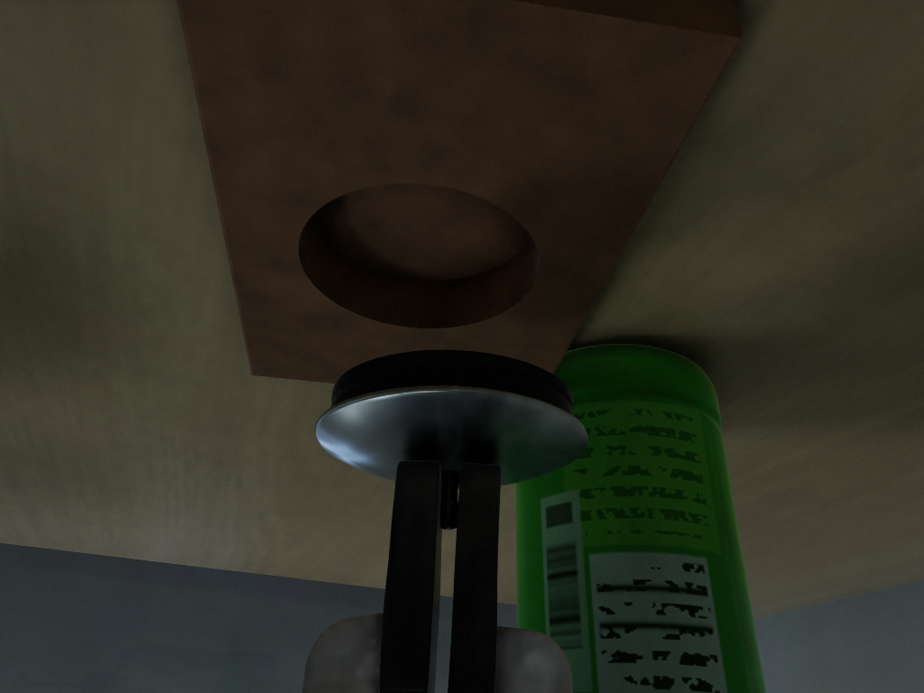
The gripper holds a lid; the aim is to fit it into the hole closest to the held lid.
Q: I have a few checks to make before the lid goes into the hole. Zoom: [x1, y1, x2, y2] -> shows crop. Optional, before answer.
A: [170, 70, 680, 580]
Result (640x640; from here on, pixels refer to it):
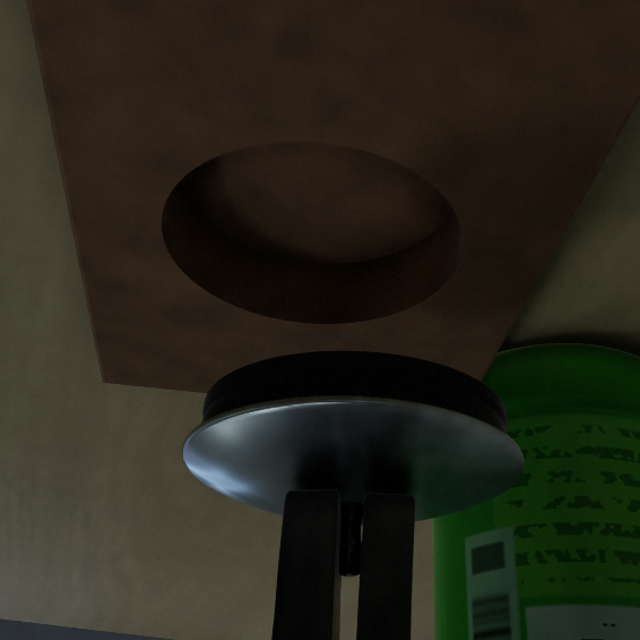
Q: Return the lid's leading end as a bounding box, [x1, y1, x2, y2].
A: [203, 349, 505, 466]
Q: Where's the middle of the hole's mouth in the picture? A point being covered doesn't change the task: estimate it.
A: (312, 245)
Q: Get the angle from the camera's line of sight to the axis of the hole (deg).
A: 54°
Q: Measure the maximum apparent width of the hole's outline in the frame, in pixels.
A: 302 px
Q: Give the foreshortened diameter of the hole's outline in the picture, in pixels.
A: 180 px
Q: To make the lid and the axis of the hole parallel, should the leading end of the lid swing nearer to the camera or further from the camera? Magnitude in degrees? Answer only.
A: further, 3°
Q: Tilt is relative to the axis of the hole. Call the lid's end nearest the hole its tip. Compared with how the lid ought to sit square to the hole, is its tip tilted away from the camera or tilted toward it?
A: Toward it
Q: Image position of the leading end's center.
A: (354, 416)
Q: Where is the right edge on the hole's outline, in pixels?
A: (461, 255)
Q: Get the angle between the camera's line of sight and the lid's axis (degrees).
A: 68°
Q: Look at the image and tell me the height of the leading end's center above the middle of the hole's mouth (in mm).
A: 34 mm
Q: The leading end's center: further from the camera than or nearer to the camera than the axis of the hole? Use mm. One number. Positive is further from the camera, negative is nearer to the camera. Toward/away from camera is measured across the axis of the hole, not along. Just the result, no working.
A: -3
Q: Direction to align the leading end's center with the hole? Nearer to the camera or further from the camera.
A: further
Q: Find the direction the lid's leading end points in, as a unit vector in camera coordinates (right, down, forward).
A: [0.03, -0.89, 0.45]
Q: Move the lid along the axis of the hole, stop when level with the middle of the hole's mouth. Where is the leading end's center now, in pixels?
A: (363, 237)
